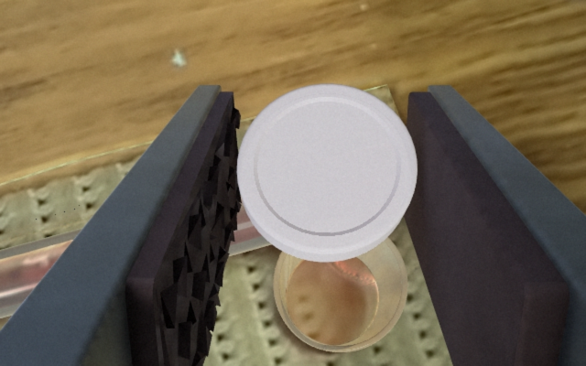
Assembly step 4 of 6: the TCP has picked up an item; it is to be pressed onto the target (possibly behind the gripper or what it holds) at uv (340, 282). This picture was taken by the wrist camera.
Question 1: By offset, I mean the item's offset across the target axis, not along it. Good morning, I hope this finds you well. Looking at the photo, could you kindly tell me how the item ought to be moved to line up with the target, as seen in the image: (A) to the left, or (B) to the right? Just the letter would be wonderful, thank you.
B
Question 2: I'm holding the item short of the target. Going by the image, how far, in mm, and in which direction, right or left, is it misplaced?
3.0 mm, left
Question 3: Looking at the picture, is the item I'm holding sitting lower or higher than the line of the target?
higher
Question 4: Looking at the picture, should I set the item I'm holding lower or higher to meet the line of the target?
lower
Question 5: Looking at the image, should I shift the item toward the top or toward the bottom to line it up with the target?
Shift it toward the bottom of the image.
